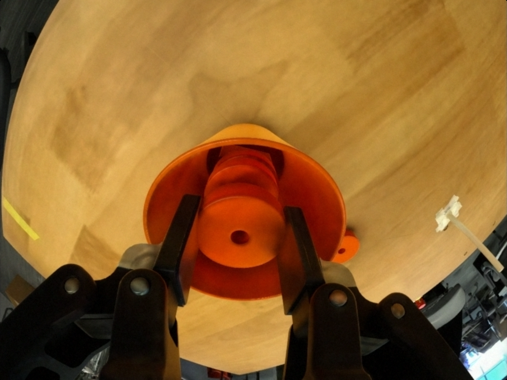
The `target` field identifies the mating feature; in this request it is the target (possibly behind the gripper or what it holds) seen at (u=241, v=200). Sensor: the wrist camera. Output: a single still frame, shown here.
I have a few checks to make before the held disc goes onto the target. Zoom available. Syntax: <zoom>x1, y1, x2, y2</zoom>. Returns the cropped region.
<zoom>160, 130, 320, 290</zoom>
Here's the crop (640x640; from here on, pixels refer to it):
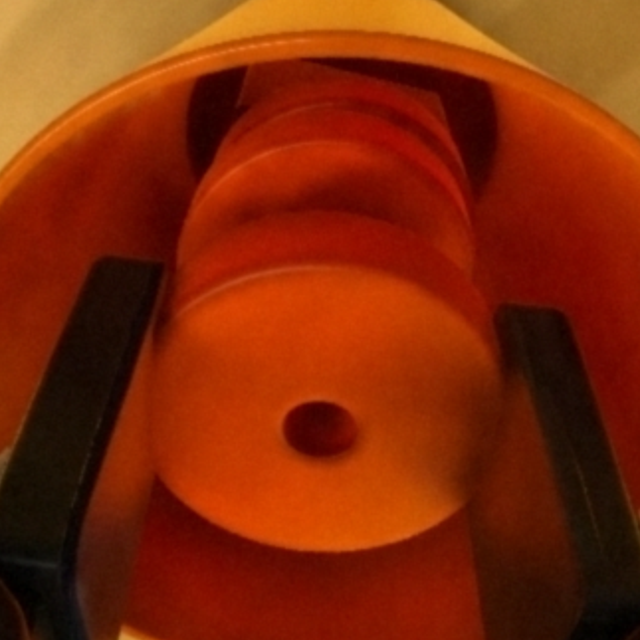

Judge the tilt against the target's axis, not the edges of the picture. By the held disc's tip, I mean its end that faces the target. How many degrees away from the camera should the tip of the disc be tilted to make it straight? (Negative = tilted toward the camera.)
2°

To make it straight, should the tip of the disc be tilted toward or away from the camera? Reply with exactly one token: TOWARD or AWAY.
AWAY

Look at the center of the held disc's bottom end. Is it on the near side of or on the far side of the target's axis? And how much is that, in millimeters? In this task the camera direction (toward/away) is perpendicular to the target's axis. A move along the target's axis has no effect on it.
Near side, 0.1 mm
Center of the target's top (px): (325, 281)
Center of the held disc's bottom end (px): (322, 365)
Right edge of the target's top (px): (477, 287)
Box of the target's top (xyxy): [175, 137, 478, 400]
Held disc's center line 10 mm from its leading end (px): (319, 430)
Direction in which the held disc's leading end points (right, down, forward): [-0.02, -0.49, 0.87]
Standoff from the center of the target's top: 17.4 mm
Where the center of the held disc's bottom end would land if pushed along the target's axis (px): (325, 280)
